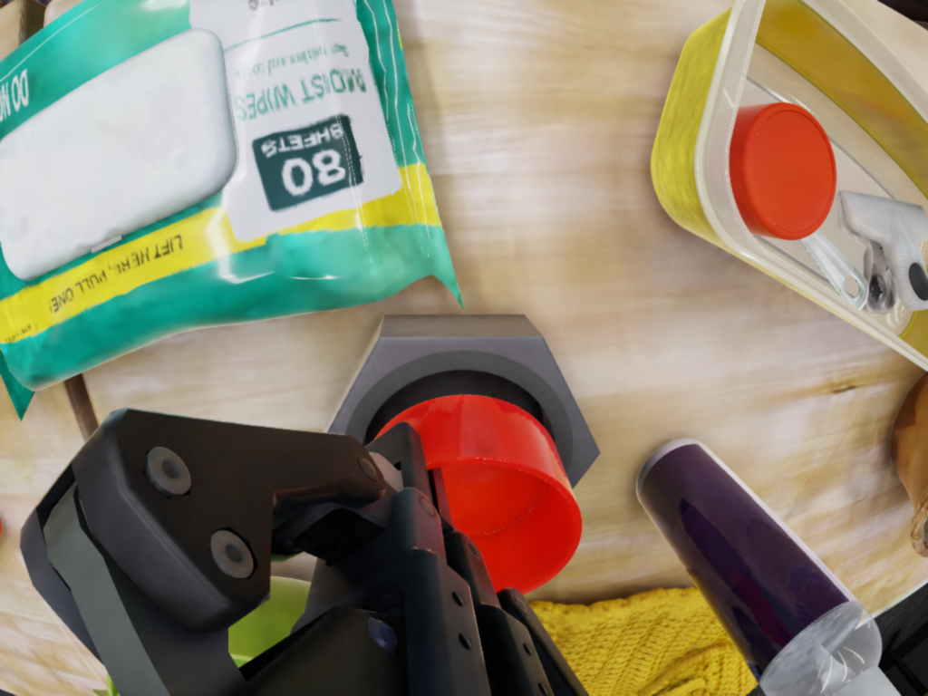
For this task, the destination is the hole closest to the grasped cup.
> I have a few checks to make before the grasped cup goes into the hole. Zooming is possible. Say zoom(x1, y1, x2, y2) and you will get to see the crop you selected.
zoom(290, 280, 670, 660)
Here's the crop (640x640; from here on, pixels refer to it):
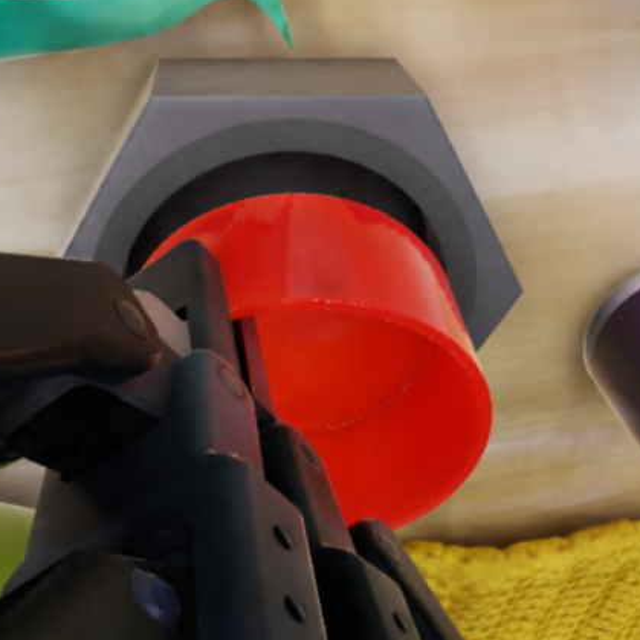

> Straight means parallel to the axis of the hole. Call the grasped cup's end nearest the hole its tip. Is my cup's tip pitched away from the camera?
No.

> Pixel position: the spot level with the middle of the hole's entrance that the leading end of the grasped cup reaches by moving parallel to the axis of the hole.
(284, 292)

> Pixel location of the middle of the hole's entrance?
(286, 305)

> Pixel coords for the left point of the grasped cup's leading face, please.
(132, 342)

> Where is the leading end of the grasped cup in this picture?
(290, 325)

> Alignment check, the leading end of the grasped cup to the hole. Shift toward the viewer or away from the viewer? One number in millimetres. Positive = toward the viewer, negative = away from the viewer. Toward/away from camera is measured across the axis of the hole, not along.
-3.5

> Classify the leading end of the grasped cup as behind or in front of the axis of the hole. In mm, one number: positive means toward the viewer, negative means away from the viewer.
3.5

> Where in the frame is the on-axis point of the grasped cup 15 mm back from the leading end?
(293, 374)

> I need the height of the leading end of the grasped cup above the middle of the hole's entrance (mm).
14.3

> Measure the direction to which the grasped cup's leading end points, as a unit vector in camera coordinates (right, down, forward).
[-0.05, -0.45, 0.89]
